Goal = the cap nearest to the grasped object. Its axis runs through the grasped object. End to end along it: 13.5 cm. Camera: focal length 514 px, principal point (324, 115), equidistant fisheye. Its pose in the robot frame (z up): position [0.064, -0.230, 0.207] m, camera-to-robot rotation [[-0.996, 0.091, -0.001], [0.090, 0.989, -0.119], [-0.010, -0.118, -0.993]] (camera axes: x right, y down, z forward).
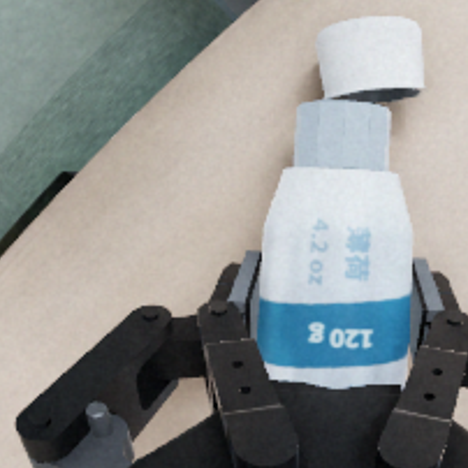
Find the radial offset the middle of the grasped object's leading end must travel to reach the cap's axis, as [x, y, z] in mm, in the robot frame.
[-12.2, 0.0, -8.6]
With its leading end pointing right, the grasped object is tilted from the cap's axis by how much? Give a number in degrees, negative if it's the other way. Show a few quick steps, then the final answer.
Leading end at (343, 109)
50 mm back along its center line: (337, 254)
If it were straight, that would be at (357, 252)
The difference has a component of 19.6 px left
At about 2.92 px/mm, that's 19.6 / 2.92 = 6.7 mm
Its tail end leans asin(6.7 / 50) = 8° that way, so its leading end points right
Final answer: 8
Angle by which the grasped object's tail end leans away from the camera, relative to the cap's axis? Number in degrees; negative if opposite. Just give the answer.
-4
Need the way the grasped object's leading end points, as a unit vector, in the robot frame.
[-0.14, -0.99, -0.06]
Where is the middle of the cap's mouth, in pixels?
(374, 97)
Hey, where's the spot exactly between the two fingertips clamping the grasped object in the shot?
(335, 283)
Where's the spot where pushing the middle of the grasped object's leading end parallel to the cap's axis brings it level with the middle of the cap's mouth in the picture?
(342, 96)
